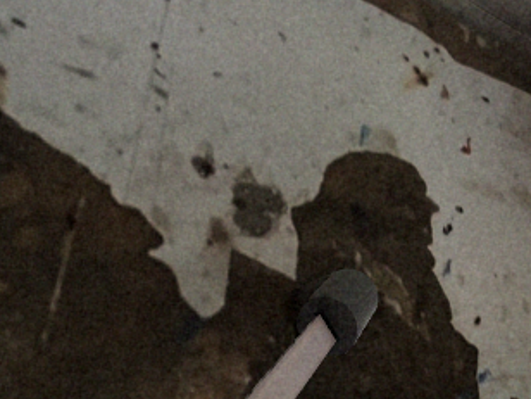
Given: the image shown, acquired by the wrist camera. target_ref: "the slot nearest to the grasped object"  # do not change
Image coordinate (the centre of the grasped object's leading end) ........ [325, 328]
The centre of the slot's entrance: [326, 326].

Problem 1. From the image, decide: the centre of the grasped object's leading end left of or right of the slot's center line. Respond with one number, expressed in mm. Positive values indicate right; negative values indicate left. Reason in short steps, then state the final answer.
Leading end at [325, 328], slot at [326, 326]
Gap along the axis ≈ 2.2 mm
Pushed straight in, it lands at [327, 327]
Its miss has a component of 0.2 px right
Scale that way ≈ 1.91 px/mm
Offset = 0.2 / 1.91 = 0.1 mm
Answer: 0.1

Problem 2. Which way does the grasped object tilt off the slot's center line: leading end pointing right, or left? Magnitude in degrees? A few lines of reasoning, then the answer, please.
Leading end at [325, 328]
50 mm back along its center line: [291, 372]
If it were straight, that would be at [293, 371]
The difference has a component of 1.6 px left
At about 2.21 px/mm, that's 1.6 / 2.21 = 0.7 mm
Its tail end leans asin(0.7 / 50) = 1° that way, so its leading end points right
Answer: right, 1 degree

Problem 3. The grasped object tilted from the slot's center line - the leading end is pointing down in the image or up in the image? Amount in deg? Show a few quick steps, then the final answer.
Leading end at [325, 328]
50 mm back along its center line: [291, 372]
If it were straight, that would be at [293, 371]
The difference has a component of 0.6 px down in the image
At about 2.12 px/mm, that's 0.6 / 2.12 = 0.3 mm
Its tail end leans asin(0.3 / 50) = 0° that way
Answer: 0 degrees

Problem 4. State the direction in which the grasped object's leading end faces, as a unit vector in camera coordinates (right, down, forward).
[0.36, -0.22, 0.90]

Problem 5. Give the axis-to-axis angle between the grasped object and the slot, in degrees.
1 degree
